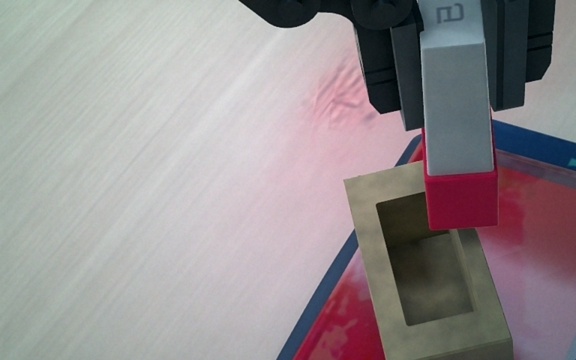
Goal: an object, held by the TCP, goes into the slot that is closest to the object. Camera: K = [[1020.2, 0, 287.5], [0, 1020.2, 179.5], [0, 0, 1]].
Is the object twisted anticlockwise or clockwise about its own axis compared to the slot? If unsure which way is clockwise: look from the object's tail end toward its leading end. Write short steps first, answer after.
Across its leading end, its midline runs from (426, 172) to (492, 167)
Matched to the slot, that would run from (427, 177) to (491, 162)
So it's rolled about 11° clockwise
=> clockwise

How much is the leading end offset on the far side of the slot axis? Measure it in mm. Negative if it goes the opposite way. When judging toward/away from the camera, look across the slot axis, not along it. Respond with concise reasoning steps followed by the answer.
Leading end at (459, 170), slot at (425, 253)
Gap along the axis ≈ 10.0 mm
Pushed straight in, it lands at (461, 192)
Its miss has a component of 56.5 px further from the camera
Scale that way ≈ 3.1 px/mm
Offset = 56.5 / 3.1 = 18.2 mm
=> 18.2

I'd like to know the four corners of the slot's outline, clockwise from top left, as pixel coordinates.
(375, 203), (443, 186), (481, 309), (406, 326)

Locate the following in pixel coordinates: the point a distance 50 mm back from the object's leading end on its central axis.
(451, 35)

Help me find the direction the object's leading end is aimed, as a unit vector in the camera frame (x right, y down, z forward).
[0.17, 0.60, 0.78]

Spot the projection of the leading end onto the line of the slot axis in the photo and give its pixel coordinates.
(422, 232)

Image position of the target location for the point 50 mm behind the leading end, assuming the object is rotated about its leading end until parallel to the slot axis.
(445, 36)
